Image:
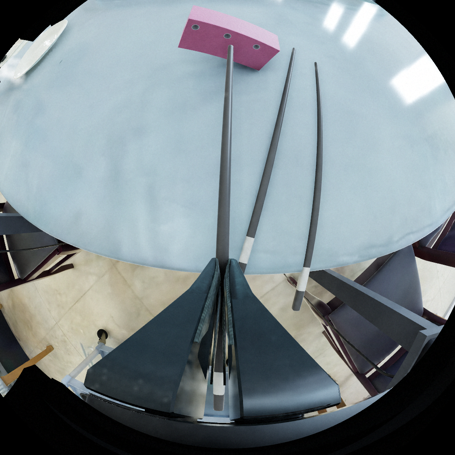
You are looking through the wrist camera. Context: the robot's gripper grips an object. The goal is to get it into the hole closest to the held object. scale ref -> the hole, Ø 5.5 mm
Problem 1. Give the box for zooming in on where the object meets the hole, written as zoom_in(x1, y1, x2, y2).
zoom_in(180, 0, 280, 100)
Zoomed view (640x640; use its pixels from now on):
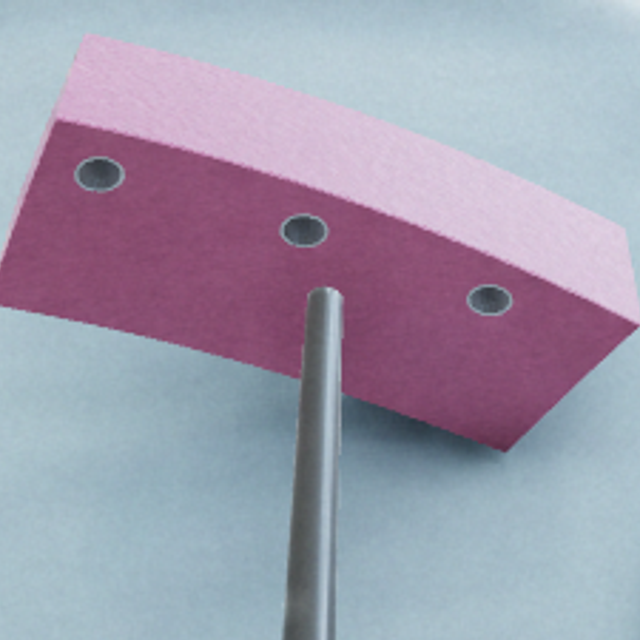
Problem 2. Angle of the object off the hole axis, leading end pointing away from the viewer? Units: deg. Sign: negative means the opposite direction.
4.2
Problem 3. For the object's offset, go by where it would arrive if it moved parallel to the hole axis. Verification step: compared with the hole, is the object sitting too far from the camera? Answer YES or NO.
NO
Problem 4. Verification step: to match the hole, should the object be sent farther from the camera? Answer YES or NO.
YES
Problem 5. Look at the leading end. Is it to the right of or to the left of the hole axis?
right
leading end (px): (324, 295)
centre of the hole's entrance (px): (304, 231)
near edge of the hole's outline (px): (304, 216)
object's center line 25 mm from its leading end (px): (319, 406)
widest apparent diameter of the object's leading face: 36 px
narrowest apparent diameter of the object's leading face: 25 px
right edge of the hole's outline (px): (325, 232)
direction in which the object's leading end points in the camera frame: [0.03, -1.00, 0.03]
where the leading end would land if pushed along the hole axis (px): (328, 217)
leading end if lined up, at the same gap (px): (299, 309)
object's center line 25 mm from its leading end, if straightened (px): (319, 416)
